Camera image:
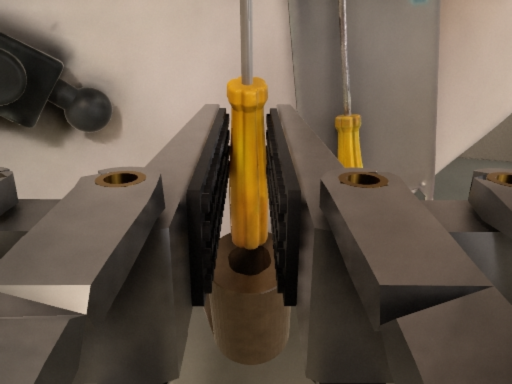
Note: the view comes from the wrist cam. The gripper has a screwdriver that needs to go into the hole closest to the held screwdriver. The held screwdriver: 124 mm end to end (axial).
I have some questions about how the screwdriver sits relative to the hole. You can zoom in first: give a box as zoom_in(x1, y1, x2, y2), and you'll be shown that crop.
zoom_in(130, 90, 350, 310)
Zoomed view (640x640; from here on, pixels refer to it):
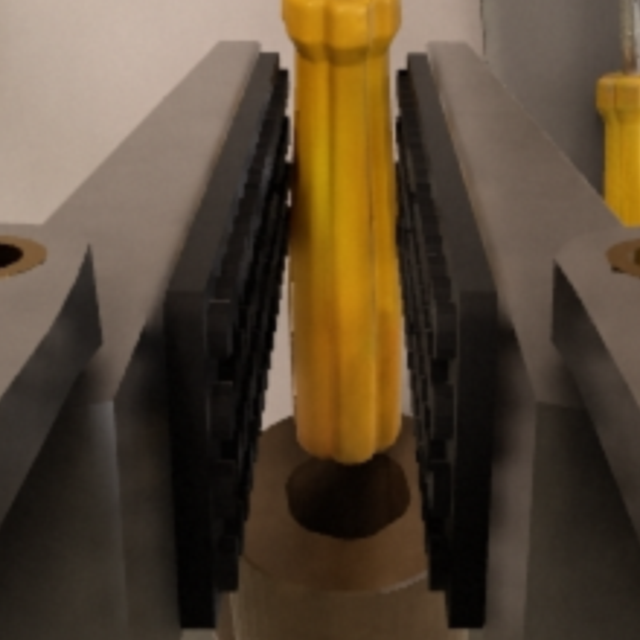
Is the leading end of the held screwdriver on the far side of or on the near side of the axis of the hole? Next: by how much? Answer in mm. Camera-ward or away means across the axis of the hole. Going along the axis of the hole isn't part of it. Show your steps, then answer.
Leading end at x=346, y=436, hole at x=347, y=491
Gap along the axis ≈ 5.8 mm
Pushed straight in, it lands at x=347, y=469
Its miss has a component of 21.4 px to the far side
Scale that way ≈ 6.07 px/mm
Offset = 21.4 / 6.07 = 3.5 mm
So: far side, 3.5 mm
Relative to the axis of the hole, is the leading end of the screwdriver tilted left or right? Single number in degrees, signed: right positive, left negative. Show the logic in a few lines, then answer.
Leading end at x=346, y=436
50 mm back along its center line: x=340, y=58
If it were straight, that would be at x=336, y=61
The difference has a component of 3.8 px right
At about 10.49 px/mm, that's 3.8 / 10.49 = 0.4 mm
Its back end leans asin(0.4 / 50) = 0° that way
So: 0
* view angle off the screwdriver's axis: 46 degrees
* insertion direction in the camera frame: [0.01, 0.78, 0.62]
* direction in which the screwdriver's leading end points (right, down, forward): [0.00, 0.79, 0.62]
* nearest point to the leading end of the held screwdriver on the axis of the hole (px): x=346, y=457
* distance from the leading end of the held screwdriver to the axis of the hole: 3.5 mm
